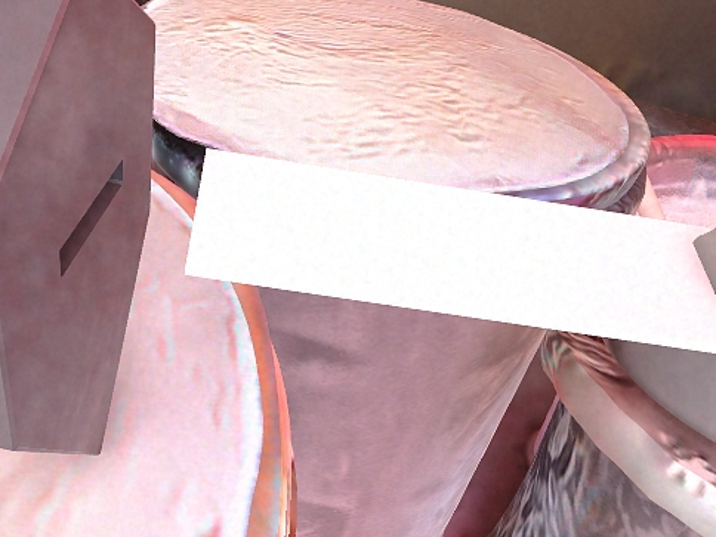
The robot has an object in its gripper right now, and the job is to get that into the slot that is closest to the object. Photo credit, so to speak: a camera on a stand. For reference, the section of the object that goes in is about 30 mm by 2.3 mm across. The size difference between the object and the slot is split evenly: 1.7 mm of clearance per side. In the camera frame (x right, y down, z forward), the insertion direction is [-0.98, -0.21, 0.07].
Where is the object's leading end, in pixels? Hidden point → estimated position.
(196, 206)
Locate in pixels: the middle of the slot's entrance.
(94, 213)
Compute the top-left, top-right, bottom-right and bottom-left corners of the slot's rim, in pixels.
(122, 158), (122, 183), (61, 278), (59, 250)
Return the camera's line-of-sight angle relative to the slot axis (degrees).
73°
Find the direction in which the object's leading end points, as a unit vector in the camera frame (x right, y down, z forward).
[-0.99, -0.15, -0.07]
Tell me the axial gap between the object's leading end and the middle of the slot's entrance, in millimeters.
19.7 mm
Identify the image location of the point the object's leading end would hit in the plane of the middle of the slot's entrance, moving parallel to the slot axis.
(84, 184)
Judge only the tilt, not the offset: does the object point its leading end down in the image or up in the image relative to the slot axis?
down
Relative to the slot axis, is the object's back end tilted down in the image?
no
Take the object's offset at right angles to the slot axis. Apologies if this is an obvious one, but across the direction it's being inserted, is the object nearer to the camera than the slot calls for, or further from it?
nearer
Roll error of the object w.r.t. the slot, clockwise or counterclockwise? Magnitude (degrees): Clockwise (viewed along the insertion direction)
counterclockwise, 10°
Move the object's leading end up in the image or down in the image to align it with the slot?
down
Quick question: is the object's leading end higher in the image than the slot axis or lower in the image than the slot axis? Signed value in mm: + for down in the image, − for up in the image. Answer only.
-4.7
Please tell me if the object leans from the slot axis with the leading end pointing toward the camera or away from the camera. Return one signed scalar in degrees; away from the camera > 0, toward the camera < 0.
-8
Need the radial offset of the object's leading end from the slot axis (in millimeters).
9.7 mm
